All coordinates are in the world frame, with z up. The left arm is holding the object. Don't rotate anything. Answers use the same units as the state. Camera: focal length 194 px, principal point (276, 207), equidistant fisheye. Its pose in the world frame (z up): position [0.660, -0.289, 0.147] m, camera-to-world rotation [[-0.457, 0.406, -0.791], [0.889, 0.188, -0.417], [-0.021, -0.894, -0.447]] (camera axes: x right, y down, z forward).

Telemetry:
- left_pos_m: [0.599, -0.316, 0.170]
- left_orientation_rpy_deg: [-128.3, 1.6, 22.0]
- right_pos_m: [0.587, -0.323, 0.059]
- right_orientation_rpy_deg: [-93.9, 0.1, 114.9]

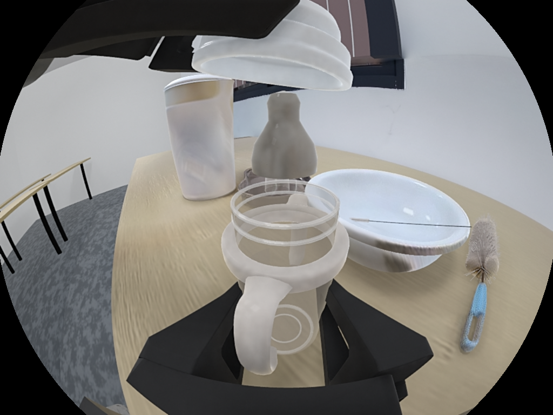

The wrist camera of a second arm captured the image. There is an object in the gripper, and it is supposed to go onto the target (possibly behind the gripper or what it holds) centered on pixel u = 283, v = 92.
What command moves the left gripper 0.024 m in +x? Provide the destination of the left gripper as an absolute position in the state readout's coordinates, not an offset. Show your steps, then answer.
Now at [0.599, -0.316, 0.170]
Move by [0.024, 0.000, 0.000]
x: 0.599 + 0.024 = 0.623
y: -0.316 + 0.000 = -0.316
z: 0.170 + 0.000 = 0.170
=> [0.623, -0.316, 0.170]
